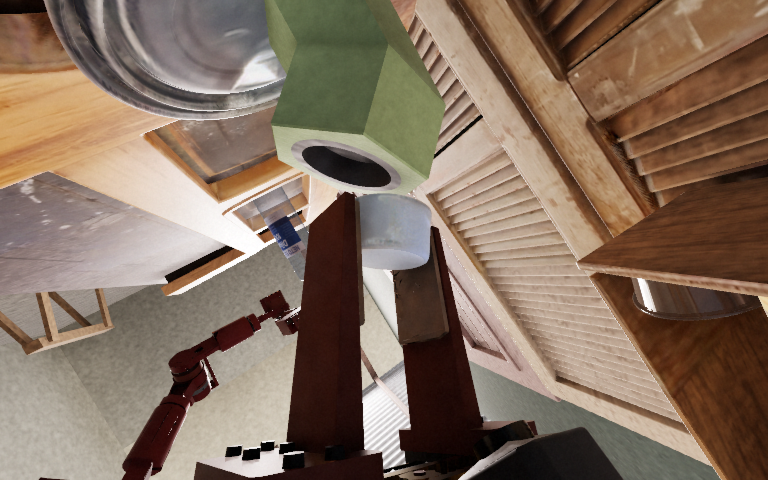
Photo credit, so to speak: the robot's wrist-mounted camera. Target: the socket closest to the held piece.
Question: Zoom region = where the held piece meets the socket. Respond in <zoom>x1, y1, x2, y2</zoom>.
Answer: <zoom>220, 40, 540, 360</zoom>
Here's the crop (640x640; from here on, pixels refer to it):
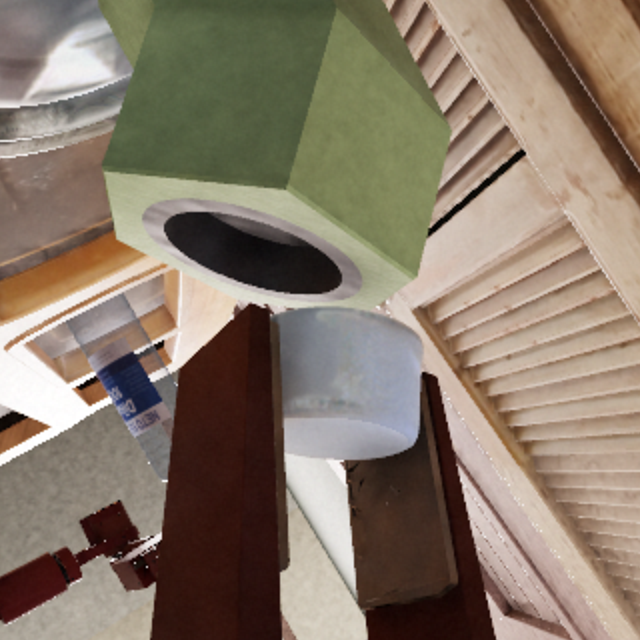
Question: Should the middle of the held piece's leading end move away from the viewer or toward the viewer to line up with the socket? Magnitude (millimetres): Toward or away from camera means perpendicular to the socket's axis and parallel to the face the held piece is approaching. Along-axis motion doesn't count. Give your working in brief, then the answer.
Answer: Leading end at (336, 347), socket at (254, 258)
Gap along the axis ≈ 11.8 mm
Pushed straight in, it lands at (351, 286)
Its miss has a component of 0.4 px away from the viewer
Scale that way ≈ 1.9 px/mm
Offset = 0.4 / 1.9 = 0.2 mm
=> toward, 0.2 mm
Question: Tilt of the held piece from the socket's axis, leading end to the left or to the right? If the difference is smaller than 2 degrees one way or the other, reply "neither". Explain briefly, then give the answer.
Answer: Leading end at (336, 347)
10 mm back along its center line: (332, 399)
If it were straight, that would be at (322, 400)
The difference has a component of 8.8 px to the right
At about 5.66 px/mm, that's 8.8 / 5.66 = 1.6 mm
Its back end leans asin(1.6 / 10) = 9° that way, so its leading end points to the left
=> left
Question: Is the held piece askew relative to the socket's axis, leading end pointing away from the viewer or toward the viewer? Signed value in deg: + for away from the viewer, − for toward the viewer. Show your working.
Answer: Leading end at (336, 347)
10 mm back along its center line: (332, 399)
If it were straight, that would be at (322, 400)
The difference has a component of 2.0 px toward the viewer
At about 1.04 px/mm, that's 2.0 / 1.04 = 1.9 mm
Its back end leans asin(1.9 / 10) = 11° that way, so its leading end points away from the viewer
=> 11
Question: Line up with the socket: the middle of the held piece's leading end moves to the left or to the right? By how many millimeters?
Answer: left, 18.3 mm
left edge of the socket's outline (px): (164, 232)
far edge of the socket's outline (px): (253, 286)
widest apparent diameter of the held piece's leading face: 175 px
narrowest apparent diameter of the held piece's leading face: 72 px
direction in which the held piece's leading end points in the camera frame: [0.06, -0.94, 0.33]
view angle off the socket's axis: 70 degrees
